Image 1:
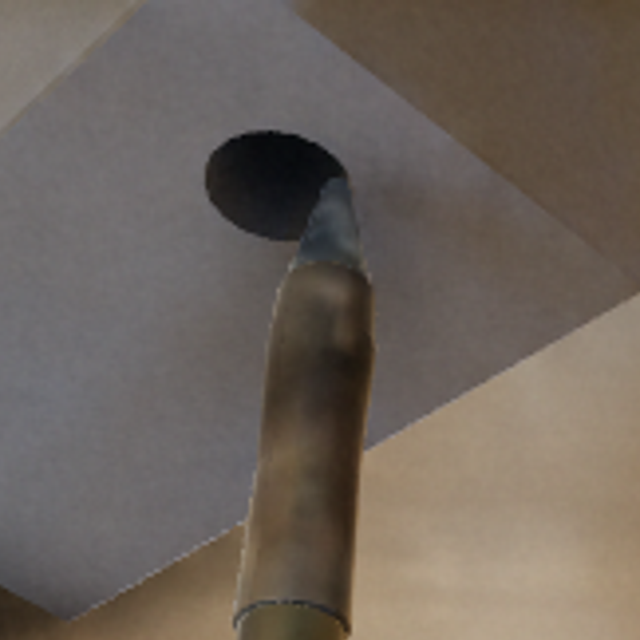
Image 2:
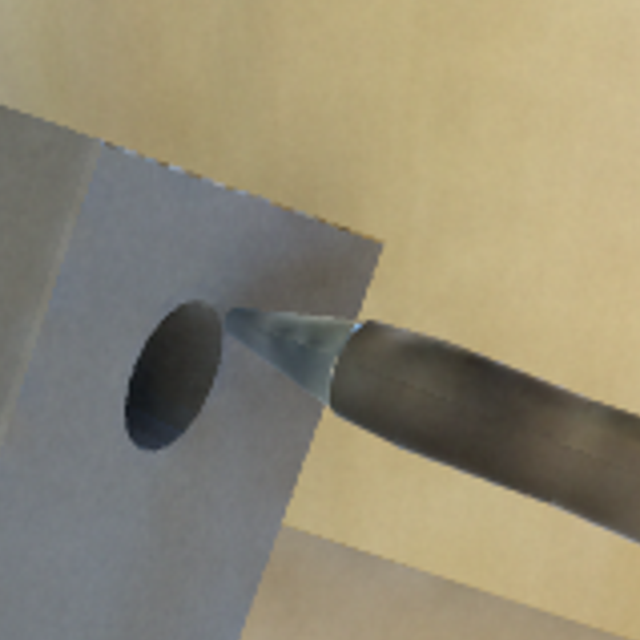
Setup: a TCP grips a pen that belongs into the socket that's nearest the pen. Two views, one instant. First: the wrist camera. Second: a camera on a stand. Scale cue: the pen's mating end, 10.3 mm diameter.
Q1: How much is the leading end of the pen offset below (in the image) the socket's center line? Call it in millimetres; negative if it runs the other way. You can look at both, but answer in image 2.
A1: -7
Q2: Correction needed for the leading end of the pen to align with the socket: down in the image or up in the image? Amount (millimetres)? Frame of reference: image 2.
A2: 7 mm down
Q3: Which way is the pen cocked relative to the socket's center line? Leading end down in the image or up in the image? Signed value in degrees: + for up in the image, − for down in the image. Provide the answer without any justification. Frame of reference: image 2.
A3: -1.1
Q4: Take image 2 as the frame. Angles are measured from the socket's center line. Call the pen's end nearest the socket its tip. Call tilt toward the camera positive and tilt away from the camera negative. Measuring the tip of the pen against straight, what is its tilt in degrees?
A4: +4.6°
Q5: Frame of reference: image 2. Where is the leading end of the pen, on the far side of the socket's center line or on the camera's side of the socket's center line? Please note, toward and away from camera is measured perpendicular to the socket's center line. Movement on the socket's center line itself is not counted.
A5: Far side
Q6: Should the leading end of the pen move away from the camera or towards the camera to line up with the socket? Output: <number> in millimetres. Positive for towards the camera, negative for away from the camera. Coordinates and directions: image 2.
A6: 2
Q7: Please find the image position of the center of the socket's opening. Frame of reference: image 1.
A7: x=278, y=188
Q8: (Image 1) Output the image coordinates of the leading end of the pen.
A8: x=337, y=184
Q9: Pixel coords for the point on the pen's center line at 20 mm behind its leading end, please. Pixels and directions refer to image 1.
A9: x=322, y=351
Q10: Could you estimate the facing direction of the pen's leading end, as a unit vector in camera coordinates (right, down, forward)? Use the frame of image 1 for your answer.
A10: [0.09, -0.91, 0.41]
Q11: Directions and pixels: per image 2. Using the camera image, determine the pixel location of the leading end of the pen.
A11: x=229, y=319
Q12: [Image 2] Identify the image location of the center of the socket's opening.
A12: x=175, y=376
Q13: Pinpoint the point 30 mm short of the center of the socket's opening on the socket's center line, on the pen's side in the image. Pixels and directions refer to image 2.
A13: x=461, y=502
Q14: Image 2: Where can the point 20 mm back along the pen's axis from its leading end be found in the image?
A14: x=423, y=393
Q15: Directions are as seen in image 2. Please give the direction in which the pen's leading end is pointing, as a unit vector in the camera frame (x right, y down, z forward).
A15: [-0.83, -0.35, 0.43]
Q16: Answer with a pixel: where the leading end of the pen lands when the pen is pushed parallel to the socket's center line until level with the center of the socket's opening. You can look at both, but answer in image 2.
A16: x=211, y=311
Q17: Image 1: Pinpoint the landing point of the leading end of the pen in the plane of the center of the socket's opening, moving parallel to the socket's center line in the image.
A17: x=340, y=169
